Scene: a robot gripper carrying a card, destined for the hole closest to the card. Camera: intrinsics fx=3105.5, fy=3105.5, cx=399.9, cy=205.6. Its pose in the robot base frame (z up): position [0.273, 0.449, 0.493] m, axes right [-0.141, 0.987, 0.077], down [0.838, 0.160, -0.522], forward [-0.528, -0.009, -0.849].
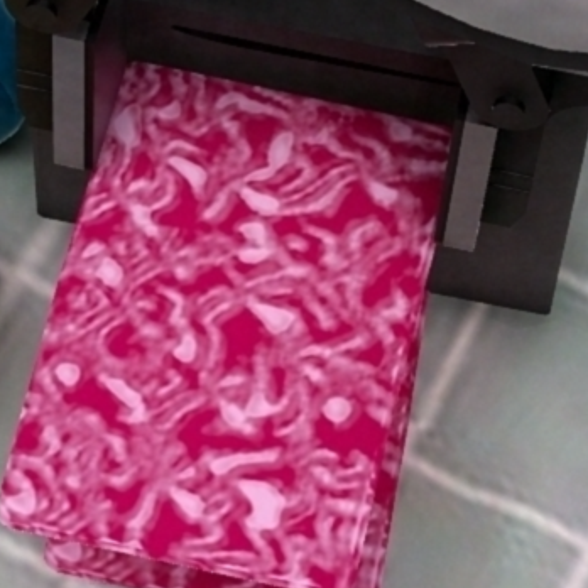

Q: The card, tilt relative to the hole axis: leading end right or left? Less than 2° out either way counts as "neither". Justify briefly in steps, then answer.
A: Leading end at [293, 92]
50 mm back along its center line: [223, 353]
If it were straight, that would be at [229, 349]
The difference has a component of 4.9 px left
At about 6.35 px/mm, that's 4.9 / 6.35 = 0.8 mm
Its tail end leans asin(0.8 / 50) = 1° that way, so its leading end points right
Answer: neither
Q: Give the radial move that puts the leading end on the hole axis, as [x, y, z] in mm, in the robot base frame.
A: [0.3, 7.9, 6.3]
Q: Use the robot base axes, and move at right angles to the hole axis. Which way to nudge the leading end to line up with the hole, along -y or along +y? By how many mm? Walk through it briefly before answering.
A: Move right ≈ 7.4 mm, along [0.04, 1.00, -0.08]
Move farther from the camera ≈ -6.9 mm, along [0.00, -0.08, -1.00]
y: 7.4 × 1.0 + -6.9 × -0.08 = 8.0 mm
Answer: 8.0 mm +y
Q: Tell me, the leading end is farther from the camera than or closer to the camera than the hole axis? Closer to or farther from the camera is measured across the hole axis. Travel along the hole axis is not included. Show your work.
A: Leading end at [293, 92], hole at [346, 64]
Gap along the axis ≈ 3.3 mm
Pushed straight in, it lands at [297, 76]
Its miss has a component of 23.2 px farther from the camera
Scale that way ≈ 3.37 px/mm
Offset = 23.2 / 3.37 = 6.9 mm
Answer: farther
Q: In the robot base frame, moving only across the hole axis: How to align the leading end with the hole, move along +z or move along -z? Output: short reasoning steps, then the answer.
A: Move right ≈ 7.4 mm, along [0.04, 1.00, -0.08]
Move farther from the camera ≈ -6.9 mm, along [0.00, -0.08, -1.00]
z: 7.4 × -0.08 + -6.9 × -1.0 = 6.3 mm
Answer: +z
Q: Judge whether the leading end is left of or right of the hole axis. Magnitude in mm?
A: 7.4 mm left
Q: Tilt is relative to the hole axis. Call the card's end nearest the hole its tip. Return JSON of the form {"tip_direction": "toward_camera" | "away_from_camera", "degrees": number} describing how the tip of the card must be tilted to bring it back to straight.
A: {"tip_direction": "away_from_camera", "degrees": 2}
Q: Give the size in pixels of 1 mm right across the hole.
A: 6.1
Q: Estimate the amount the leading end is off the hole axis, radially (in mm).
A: 10.1
